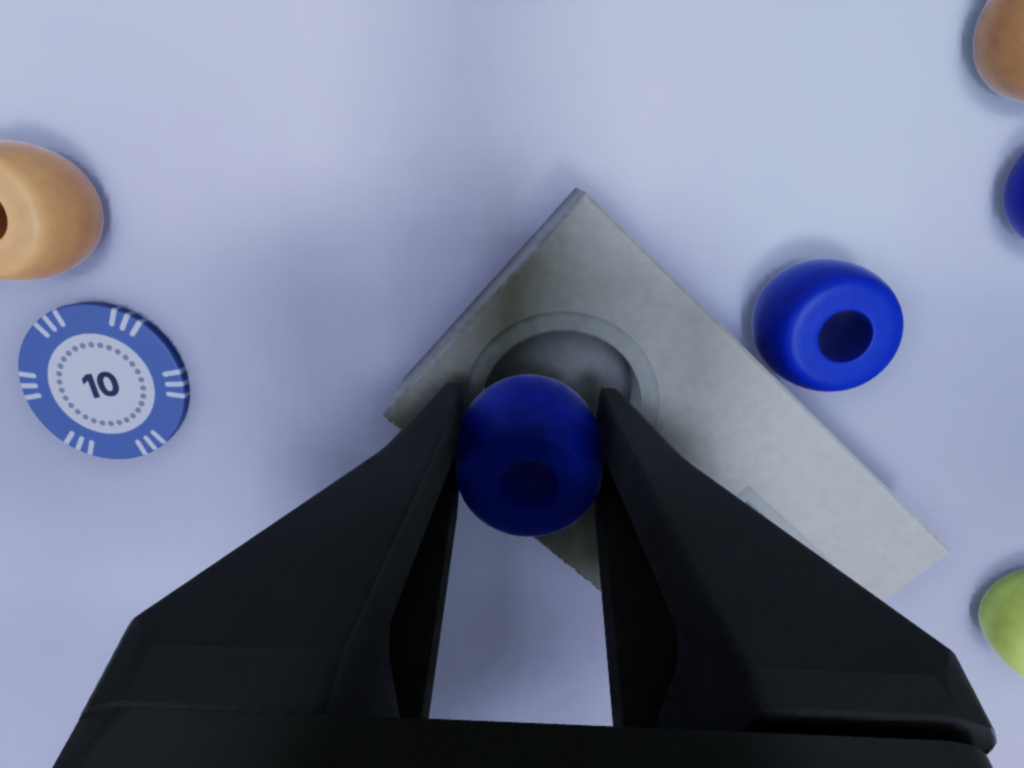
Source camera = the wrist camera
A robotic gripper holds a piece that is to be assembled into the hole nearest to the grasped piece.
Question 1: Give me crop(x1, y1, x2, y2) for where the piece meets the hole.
crop(340, 220, 690, 570)
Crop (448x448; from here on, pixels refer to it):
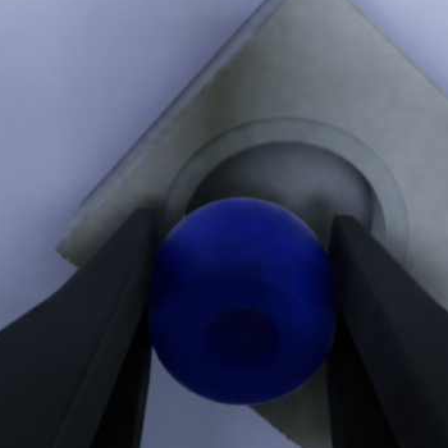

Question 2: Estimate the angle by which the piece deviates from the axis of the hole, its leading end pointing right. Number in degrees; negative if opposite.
1

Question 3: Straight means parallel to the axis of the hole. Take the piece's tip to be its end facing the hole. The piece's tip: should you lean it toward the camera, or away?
away

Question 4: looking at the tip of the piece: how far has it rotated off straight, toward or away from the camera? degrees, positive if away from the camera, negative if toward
-8°

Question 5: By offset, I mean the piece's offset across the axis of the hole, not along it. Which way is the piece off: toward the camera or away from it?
Away from the camera, 2.0 mm.

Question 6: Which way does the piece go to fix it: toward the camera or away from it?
Toward the camera, 2.0 mm.

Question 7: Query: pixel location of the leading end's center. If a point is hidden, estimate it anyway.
(241, 262)

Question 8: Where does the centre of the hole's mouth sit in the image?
(283, 240)

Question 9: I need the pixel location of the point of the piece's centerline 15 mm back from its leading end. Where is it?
(241, 316)

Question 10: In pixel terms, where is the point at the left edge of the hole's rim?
(181, 249)

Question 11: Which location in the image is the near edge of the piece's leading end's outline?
(233, 193)

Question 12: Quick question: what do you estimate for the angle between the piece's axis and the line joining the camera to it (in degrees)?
31

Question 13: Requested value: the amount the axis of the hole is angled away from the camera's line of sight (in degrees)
21

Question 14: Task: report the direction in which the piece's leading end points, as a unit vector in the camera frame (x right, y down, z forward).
[0.02, -0.46, 0.89]

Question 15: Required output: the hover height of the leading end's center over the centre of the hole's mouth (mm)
3.0

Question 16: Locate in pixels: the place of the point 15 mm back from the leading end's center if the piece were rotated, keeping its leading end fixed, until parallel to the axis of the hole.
(242, 302)

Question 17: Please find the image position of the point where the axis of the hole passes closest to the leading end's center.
(284, 246)

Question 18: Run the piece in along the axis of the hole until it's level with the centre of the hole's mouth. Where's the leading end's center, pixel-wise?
(241, 255)
